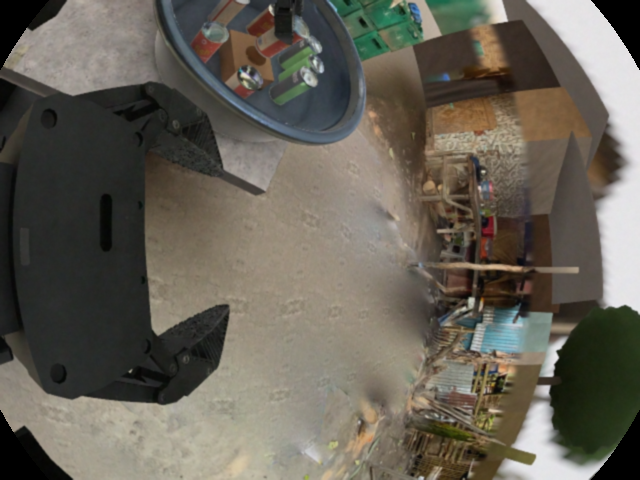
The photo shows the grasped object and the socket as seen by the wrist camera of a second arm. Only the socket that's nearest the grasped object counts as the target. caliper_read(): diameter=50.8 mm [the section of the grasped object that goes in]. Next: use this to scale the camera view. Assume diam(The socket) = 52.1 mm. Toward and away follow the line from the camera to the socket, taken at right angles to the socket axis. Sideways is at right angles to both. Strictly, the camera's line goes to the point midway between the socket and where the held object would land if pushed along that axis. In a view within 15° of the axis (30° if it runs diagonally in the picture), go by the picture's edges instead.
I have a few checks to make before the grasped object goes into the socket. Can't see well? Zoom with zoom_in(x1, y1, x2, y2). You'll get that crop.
zoom_in(200, 0, 300, 100)
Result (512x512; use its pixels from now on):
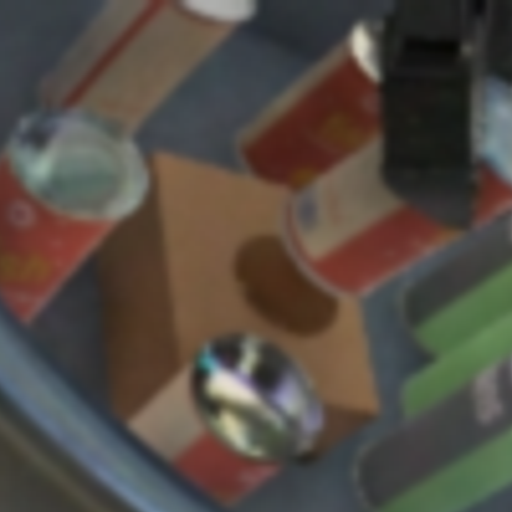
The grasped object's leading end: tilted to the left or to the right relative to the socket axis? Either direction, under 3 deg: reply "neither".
Left
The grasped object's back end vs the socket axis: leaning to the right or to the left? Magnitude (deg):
5 deg right
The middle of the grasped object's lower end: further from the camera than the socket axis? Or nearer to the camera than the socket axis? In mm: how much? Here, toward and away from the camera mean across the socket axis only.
Can't tell exactly from this view: probably between 16.0 mm nearer and 2.0 mm nearer. A closer look or another angle would help.
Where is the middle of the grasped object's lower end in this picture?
(329,244)
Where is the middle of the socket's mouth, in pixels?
(286,284)
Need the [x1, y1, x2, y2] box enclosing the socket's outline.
[233, 235, 337, 336]
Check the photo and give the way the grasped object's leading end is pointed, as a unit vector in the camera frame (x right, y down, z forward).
[-0.82, 0.03, 0.57]
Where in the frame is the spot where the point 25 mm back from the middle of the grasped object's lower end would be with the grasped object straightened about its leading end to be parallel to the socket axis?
(373,209)
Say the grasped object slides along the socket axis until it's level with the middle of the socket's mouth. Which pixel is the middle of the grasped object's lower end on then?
(271,291)
